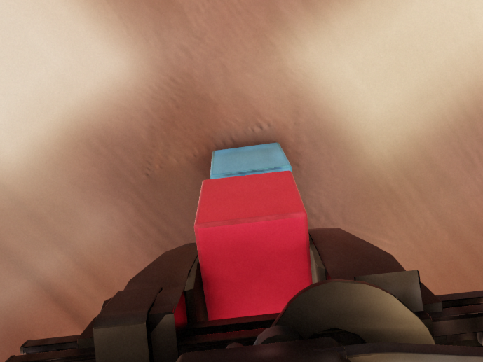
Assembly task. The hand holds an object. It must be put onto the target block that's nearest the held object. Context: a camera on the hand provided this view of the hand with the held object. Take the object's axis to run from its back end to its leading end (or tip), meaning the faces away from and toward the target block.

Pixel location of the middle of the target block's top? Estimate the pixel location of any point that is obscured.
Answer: (261, 246)
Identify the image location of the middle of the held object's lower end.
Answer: (256, 259)
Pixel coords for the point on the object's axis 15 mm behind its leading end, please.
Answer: (259, 288)
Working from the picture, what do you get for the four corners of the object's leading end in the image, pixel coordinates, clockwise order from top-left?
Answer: (201, 179), (291, 169), (306, 331), (225, 340)
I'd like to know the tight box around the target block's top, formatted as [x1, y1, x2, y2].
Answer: [208, 163, 308, 322]
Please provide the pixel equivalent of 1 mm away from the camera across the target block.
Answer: 2.5
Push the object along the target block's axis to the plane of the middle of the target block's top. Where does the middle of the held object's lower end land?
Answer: (253, 238)
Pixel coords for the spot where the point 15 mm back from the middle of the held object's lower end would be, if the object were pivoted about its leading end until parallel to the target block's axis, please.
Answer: (260, 288)
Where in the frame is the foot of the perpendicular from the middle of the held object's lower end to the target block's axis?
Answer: (264, 268)
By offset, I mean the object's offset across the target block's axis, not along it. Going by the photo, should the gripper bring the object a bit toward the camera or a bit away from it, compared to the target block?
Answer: A bit away from the camera, 4 mm.
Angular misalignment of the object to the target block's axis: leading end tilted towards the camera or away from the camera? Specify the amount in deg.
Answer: 0°
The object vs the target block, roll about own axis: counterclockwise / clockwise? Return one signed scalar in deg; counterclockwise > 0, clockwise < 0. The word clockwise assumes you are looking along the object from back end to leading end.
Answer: -1
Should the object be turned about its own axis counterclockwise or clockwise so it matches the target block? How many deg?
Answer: 1° counterclockwise
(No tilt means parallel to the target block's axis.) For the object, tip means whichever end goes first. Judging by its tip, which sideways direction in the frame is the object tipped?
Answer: Right
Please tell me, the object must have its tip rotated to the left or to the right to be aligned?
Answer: To the left.
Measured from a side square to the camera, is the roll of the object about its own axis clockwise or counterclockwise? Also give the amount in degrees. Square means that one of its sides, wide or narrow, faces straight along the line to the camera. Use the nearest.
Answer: 2° counterclockwise
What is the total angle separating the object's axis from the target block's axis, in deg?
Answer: 2
